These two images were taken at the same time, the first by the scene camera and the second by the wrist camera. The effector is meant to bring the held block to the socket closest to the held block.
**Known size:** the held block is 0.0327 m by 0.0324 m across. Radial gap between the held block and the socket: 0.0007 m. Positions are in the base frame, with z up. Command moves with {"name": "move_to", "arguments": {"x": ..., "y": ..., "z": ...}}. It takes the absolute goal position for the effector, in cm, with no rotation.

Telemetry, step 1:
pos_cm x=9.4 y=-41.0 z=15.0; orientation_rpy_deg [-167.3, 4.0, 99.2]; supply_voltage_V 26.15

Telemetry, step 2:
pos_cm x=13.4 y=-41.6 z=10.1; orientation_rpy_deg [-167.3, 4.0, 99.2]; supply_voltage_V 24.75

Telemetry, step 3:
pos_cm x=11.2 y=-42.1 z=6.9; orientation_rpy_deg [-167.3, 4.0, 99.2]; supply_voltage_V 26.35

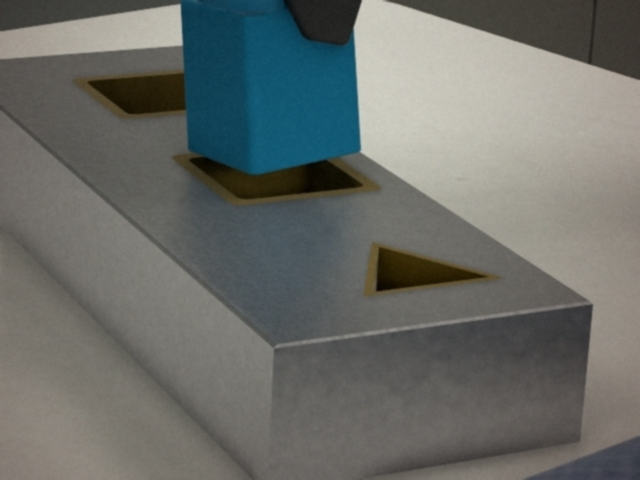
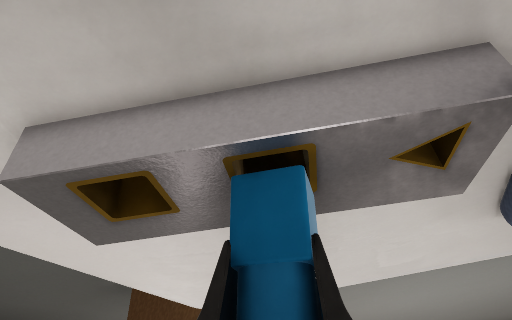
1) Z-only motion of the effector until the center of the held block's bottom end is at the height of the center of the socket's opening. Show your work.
Now at x=11.2 y=-42.1 z=6.9
Move by x=0.0 y=0.0 z=-0.6
x: 11.2 + 0.0 = 11.2
y: -42.1 + 0.0 = -42.1
z: 6.9 - 0.6 = 6.3
Final answer: {"name": "move_to", "arguments": {"x": 11.2, "y": -42.1, "z": 6.3}}
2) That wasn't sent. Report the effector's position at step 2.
x=13.4 y=-41.6 z=10.1
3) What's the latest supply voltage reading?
26.35 V
